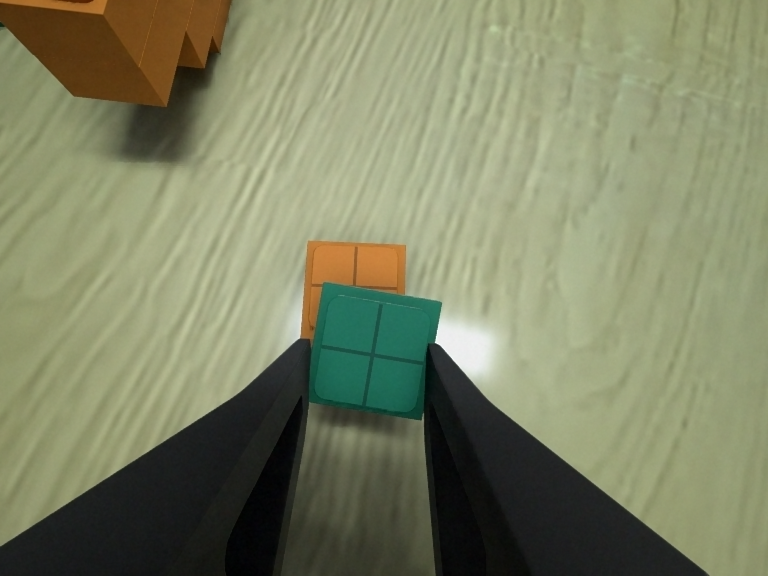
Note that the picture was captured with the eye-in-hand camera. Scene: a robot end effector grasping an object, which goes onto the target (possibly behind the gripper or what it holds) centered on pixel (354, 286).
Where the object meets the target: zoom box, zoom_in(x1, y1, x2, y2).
zoom_in(190, 190, 550, 550)
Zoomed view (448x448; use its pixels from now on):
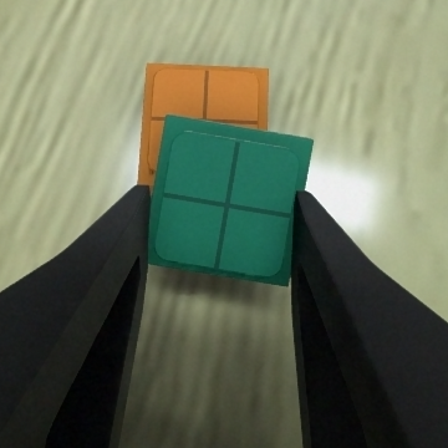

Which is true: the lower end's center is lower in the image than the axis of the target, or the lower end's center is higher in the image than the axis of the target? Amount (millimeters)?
Lower, 18.6 mm

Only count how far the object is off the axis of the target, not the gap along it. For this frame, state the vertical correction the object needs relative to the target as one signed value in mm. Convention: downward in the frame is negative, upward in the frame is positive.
+18.6 mm

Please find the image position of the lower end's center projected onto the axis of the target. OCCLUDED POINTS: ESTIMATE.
(204, 115)

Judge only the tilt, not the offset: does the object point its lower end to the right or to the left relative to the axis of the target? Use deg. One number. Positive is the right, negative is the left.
1.1

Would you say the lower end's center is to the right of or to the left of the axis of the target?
Right

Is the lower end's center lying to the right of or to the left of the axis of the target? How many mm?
Right, 5.6 mm

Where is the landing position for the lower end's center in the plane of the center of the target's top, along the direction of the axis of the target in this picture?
(227, 197)

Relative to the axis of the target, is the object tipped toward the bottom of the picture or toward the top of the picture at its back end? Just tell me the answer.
Down

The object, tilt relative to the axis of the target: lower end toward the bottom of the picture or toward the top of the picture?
Up

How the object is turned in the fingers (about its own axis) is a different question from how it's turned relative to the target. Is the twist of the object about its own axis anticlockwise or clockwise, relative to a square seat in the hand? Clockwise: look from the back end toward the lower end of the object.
Clockwise

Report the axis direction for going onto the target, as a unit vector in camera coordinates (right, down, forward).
[-0.04, 0.24, 0.97]

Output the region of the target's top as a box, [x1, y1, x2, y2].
[144, 65, 260, 177]

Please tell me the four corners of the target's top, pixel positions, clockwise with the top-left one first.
(153, 65), (260, 70), (258, 177), (144, 173)

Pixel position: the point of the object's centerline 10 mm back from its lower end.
(227, 201)

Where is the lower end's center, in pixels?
(227, 194)

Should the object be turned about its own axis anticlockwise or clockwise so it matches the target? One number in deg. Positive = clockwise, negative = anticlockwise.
-7.4

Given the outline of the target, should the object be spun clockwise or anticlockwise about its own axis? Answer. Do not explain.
Anticlockwise

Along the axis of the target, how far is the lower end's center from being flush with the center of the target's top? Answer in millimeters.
Unclear from nearly end-on: roughly 0 to 14 mm. A side view would settle it.

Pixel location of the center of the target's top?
(204, 120)
